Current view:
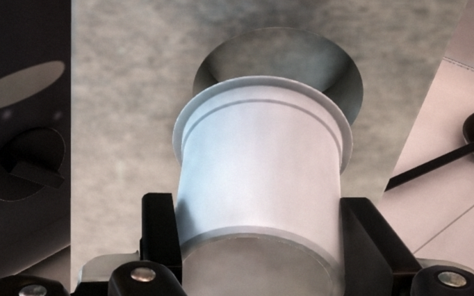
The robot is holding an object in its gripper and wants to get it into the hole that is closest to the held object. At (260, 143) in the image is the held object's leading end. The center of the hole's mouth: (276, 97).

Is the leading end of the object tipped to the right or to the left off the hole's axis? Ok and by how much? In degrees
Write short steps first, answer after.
Leading end at (260, 143)
30 mm back along its center line: (256, 231)
If it were straight, that would be at (257, 231)
The difference has a component of 0.8 px to the left
At about 4.4 px/mm, that's 0.8 / 4.4 = 0.2 mm
Its rear end leans asin(0.2 / 30) = 0° that way
=> 0°

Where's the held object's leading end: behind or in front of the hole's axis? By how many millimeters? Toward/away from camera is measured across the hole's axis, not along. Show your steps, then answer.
Leading end at (260, 143), hole at (276, 97)
Gap along the axis ≈ 19.4 mm
Pushed straight in, it lands at (262, 95)
Its miss has a component of 1.2 px toward the viewer
Scale that way ≈ 2.8 px/mm
Offset = 1.2 / 2.8 = 0.4 mm
=> in front, 0.4 mm

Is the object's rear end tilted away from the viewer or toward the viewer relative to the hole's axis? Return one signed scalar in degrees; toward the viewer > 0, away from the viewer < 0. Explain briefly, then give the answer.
If it were straight, the object would be seen about 43° from end-on
It's seen about 43° from end-on
Its rear end leans 43 - 43 = 0°
=> 0

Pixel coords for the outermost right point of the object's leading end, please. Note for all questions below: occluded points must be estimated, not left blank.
(352, 146)

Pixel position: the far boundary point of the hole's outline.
(273, 157)

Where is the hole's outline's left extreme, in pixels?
(192, 95)

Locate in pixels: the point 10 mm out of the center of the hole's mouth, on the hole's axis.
(275, 120)

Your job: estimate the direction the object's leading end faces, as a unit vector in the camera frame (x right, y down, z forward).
[0.15, -0.68, 0.71]

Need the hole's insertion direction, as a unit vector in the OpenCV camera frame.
[0.15, -0.68, 0.72]

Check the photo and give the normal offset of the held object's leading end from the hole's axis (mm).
3.7 mm
